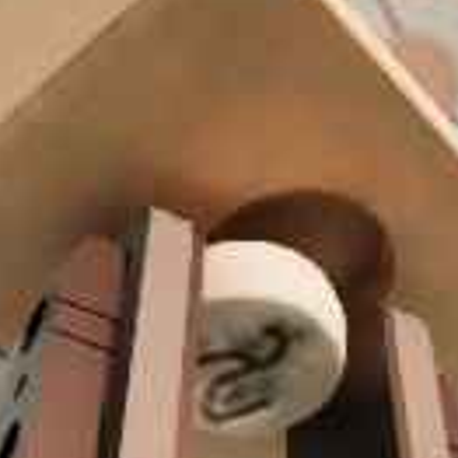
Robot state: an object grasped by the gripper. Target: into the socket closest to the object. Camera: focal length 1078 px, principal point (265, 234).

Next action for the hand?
Tilt the object's tail end 7 deg right, pivoting on its leading end. Move the object 7 mm right and 2 mm away from the camera. Then guide it straight in.
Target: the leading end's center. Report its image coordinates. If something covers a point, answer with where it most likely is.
(241, 312)
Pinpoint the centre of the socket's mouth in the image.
(292, 279)
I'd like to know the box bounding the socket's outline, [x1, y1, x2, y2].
[187, 189, 395, 358]
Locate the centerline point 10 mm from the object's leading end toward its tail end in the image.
(244, 370)
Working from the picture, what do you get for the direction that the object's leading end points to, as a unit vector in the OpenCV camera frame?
[-0.05, -0.60, 0.80]
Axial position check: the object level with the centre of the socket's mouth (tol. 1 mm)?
No
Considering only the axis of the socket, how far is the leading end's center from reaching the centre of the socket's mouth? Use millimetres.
6 mm
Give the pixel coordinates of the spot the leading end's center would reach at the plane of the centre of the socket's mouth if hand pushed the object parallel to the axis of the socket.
(234, 284)
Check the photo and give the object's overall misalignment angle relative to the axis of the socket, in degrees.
7
